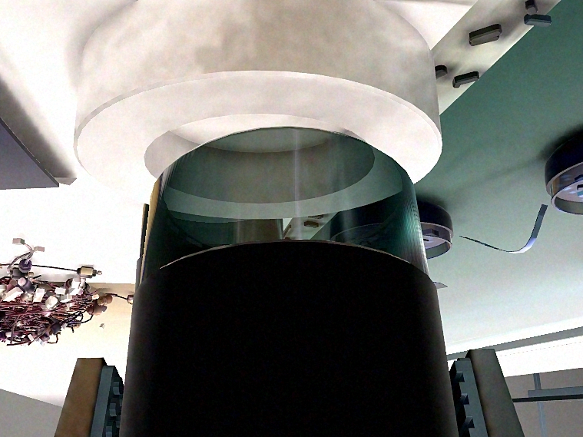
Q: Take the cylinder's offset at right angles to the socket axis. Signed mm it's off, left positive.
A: -5.6 mm
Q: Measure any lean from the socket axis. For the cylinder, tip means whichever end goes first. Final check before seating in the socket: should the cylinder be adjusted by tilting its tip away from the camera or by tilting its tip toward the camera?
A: It should be adjusted by tilting its tip 12° toward the camera.
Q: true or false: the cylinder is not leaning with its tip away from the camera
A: false
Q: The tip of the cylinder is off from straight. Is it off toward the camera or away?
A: away
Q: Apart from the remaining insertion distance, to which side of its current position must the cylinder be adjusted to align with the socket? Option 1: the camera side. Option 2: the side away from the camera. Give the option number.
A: 2
